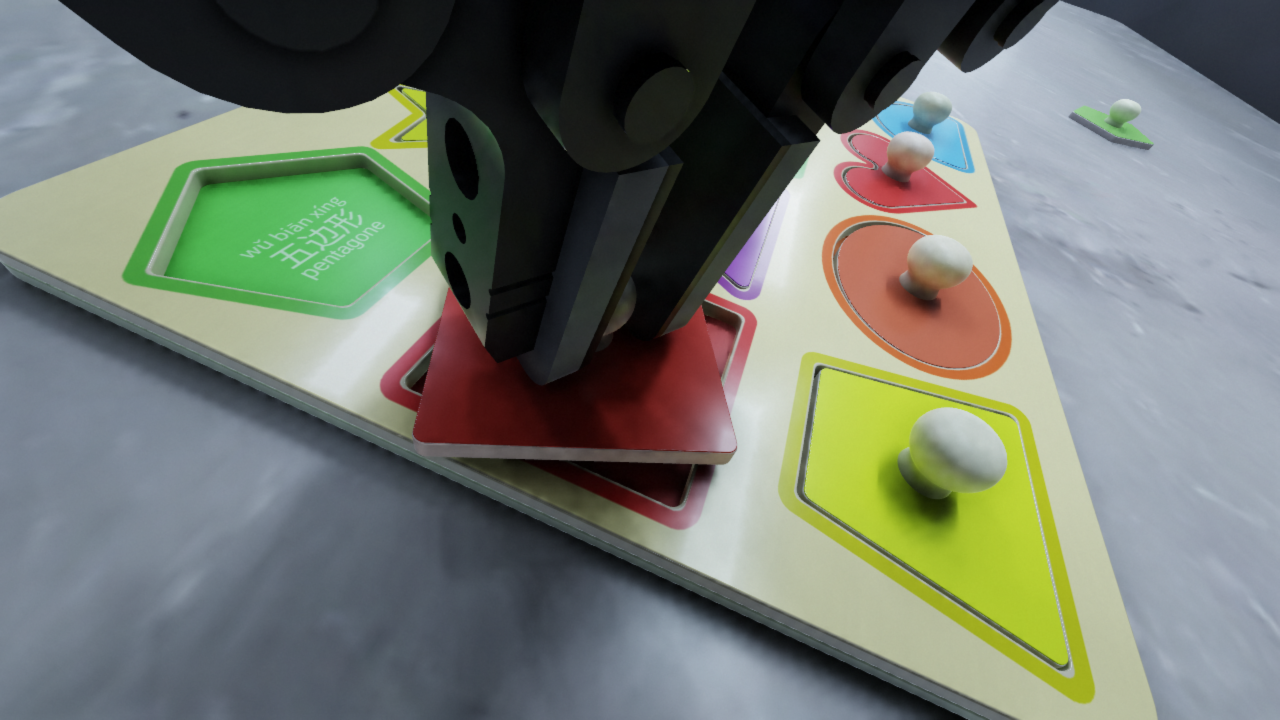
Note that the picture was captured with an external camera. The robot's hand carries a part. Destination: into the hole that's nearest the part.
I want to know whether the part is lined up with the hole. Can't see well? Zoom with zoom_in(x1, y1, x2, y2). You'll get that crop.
zoom_in(150, 10, 860, 720)
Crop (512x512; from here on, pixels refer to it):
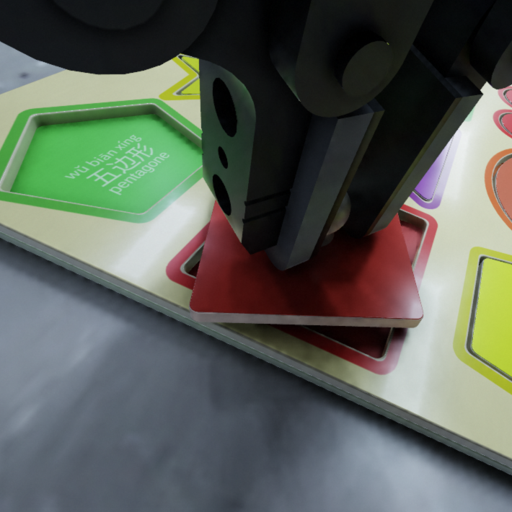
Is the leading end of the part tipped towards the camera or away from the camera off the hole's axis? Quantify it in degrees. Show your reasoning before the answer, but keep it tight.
Leading end at (311, 241)
10 mm back along its center line: (317, 208)
If it were straight, that would be at (317, 209)
The difference has a component of 1.3 px away from the camera
At about 3.39 px/mm, that's 1.3 / 3.39 = 0.4 mm
Its rear end leans asin(0.4 / 10) = 2° that way, so its leading end points towards the camera
Answer: towards, 2°
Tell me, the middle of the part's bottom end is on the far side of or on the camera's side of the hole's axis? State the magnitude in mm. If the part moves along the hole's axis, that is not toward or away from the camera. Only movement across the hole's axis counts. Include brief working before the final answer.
Leading end at (311, 241), hole at (323, 241)
Gap along the axis ≈ 2.2 mm
Pushed straight in, it lands at (309, 248)
Its miss has a component of 9.1 px towards the camera
Scale that way ≈ 3.26 px/mm
Offset = 9.1 / 3.26 = 2.8 mm
Answer: camera's side, 2.8 mm
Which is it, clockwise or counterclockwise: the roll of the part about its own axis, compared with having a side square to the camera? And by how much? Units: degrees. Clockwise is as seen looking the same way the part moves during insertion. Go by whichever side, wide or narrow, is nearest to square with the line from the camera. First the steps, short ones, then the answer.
Across its leading end, its midline runs from (210, 233) to (400, 249)
Square to the camera, that would run from (213, 223) to (402, 258)
So it's rolled about 8° counterclockwise
Answer: counterclockwise, 8°
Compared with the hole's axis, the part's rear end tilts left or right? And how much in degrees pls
0°
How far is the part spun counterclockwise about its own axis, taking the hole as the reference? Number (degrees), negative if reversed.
+25
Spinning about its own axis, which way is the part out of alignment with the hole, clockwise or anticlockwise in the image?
It's out anticlockwise.
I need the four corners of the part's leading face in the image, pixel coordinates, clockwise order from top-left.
(224, 173), (386, 192), (420, 328), (188, 322)
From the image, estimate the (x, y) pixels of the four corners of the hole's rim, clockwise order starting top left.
(282, 160), (428, 221), (383, 362), (179, 269)
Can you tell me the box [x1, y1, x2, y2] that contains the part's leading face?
[188, 173, 420, 328]
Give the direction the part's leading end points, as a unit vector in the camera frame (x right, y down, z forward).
[-0.21, 0.66, 0.72]
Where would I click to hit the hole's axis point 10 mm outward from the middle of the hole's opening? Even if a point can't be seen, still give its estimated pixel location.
(330, 210)
